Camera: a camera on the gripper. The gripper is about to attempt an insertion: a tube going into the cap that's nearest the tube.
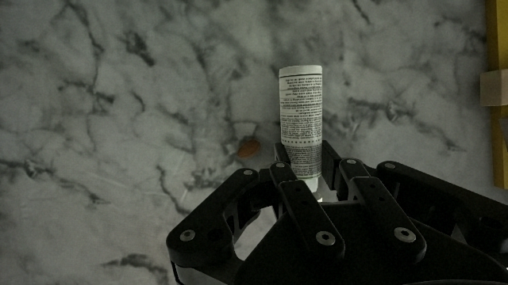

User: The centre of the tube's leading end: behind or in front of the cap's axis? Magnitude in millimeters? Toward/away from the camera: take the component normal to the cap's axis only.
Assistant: Can't tell exactly from this view: probably between 7 mm in front and 3 mm behind. A closer look or another angle would help.
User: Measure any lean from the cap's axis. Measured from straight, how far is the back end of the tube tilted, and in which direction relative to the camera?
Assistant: 7°, toward the camera
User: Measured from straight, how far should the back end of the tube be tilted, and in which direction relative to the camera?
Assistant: 7°, away from the camera
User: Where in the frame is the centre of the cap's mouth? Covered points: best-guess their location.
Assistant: [302, 195]
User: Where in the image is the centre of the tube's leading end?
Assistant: [302, 187]
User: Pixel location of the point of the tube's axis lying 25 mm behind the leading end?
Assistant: [301, 156]
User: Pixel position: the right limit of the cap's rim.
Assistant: [319, 196]
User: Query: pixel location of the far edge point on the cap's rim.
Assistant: [302, 190]
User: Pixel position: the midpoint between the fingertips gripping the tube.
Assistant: [299, 151]
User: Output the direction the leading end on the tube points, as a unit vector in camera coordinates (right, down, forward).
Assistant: [0.06, 0.97, 0.22]
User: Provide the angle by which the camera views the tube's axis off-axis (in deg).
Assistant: 66
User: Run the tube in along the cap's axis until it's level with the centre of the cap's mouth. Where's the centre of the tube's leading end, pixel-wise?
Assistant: [302, 195]
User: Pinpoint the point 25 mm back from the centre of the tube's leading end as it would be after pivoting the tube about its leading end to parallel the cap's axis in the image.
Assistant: [301, 155]
